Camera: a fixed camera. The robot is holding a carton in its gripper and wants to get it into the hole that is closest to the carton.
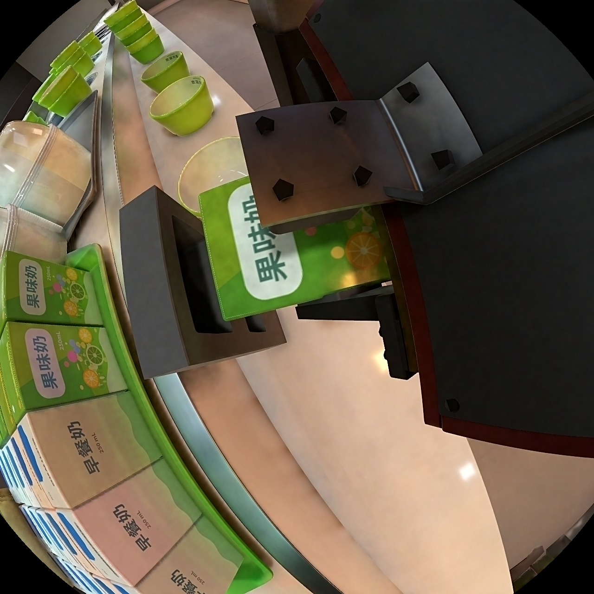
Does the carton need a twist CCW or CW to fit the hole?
It needs a 10° twist CW.

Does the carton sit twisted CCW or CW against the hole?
It sits twisted 10° CCW.

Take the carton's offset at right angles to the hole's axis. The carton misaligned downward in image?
No

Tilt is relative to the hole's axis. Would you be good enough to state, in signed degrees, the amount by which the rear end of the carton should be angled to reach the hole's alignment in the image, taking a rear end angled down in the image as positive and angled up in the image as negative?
-7°
